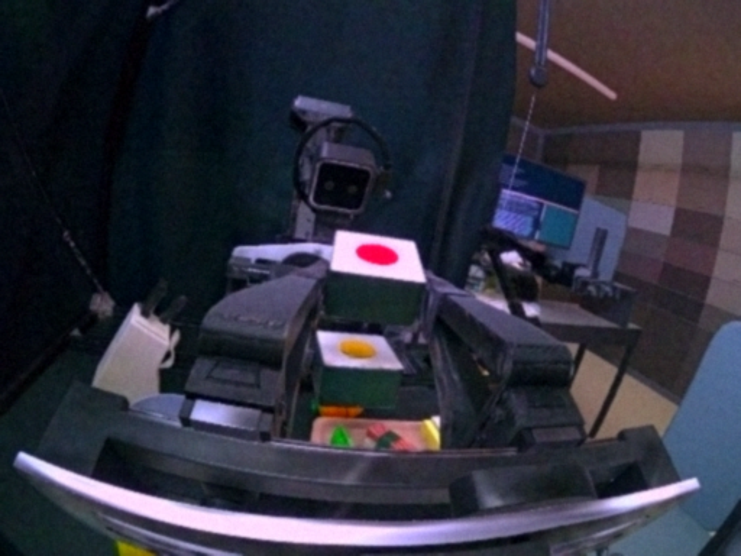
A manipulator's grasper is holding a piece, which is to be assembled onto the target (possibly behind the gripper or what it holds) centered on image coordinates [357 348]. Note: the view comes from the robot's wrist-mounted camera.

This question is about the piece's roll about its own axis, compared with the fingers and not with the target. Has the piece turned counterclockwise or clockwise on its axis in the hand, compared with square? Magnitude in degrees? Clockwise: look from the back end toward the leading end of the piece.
0 deg

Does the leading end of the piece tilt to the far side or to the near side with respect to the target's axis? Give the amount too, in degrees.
Far side, 18 deg

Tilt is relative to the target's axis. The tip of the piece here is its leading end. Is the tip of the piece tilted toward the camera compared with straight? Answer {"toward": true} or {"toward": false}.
{"toward": false}

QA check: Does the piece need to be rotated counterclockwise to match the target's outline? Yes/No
Yes

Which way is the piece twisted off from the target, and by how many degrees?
Clockwise, 10°
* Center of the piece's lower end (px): (368, 296)
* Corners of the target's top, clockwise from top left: (314, 328), (383, 335), (406, 369), (323, 364)
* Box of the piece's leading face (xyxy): [323, 270, 414, 328]
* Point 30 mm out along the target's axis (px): (369, 289)
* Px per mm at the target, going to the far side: 0.8
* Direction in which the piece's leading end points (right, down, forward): [-0.16, 0.85, 0.50]
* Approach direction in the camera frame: [-0.19, 0.96, 0.22]
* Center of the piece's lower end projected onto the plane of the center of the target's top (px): (357, 351)
